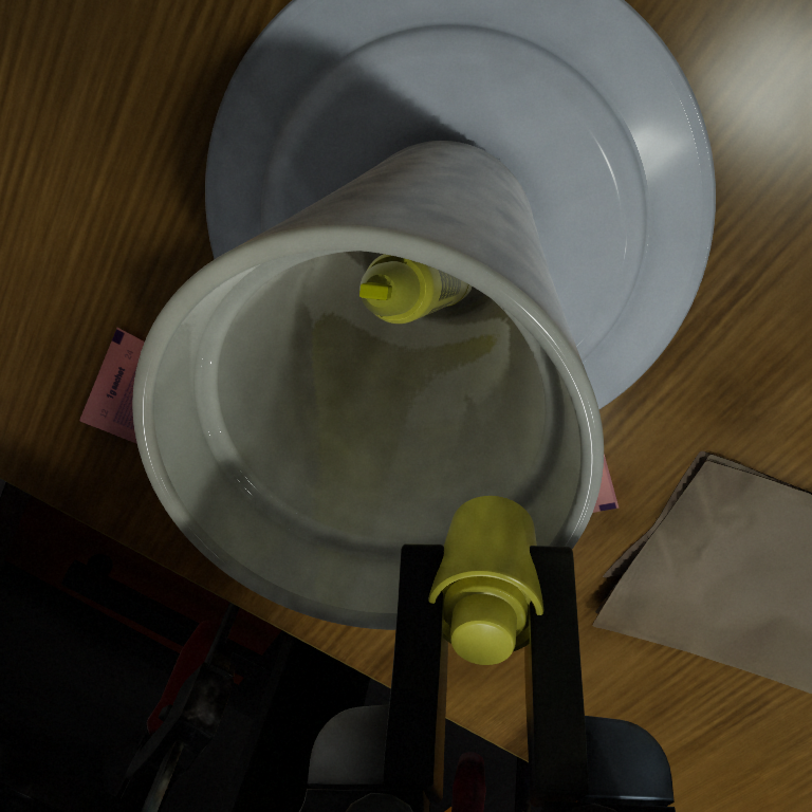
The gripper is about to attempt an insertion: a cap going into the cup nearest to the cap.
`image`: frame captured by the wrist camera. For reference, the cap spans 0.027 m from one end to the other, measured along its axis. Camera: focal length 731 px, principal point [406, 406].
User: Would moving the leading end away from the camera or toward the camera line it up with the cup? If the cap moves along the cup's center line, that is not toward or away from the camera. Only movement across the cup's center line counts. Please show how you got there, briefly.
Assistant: Leading end at [492, 528], cup at [358, 461]
Gap along the axis ≈ 6.0 mm
Pushed straight in, it lands at [494, 508]
Its miss has a component of 16.3 px away from the camera
Scale that way ≈ 4.22 px/mm
Offset = 16.3 / 4.22 = 3.9 mm
Answer: Toward

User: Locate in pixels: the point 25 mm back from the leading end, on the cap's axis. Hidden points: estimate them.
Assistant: [483, 632]

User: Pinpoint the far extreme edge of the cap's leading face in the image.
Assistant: [483, 559]

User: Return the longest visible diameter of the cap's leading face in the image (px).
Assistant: 85 px

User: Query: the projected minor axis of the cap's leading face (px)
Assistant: 66 px

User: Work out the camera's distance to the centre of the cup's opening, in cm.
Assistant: 13.9 cm
